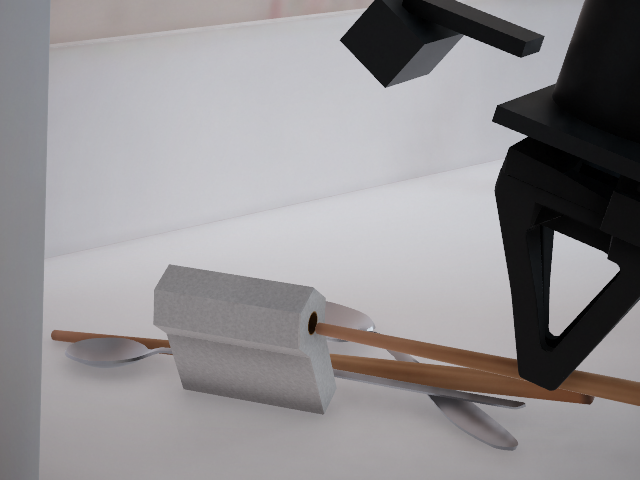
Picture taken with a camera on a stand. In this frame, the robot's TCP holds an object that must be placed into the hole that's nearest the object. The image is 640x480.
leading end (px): [316, 327]
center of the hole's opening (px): [312, 323]
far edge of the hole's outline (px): [316, 323]
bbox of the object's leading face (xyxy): [314, 321, 319, 333]
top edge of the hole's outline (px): [314, 312]
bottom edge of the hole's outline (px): [310, 334]
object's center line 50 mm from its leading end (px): [440, 353]
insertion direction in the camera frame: [-0.92, -0.14, 0.37]
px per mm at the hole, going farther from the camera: 1.0
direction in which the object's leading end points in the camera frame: [-0.91, -0.17, 0.37]
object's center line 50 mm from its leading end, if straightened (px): [441, 348]
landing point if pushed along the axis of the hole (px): [312, 327]

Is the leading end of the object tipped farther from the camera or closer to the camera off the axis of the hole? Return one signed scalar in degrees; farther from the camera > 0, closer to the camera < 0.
0.1

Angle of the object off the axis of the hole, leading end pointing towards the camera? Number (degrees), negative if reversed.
-0.1

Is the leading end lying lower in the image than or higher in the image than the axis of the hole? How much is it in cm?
lower, 0.15 cm

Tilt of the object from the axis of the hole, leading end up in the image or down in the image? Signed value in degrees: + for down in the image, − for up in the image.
-2.0

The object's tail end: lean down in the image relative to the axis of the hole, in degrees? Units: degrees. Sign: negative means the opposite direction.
2.0
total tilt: 2.0°
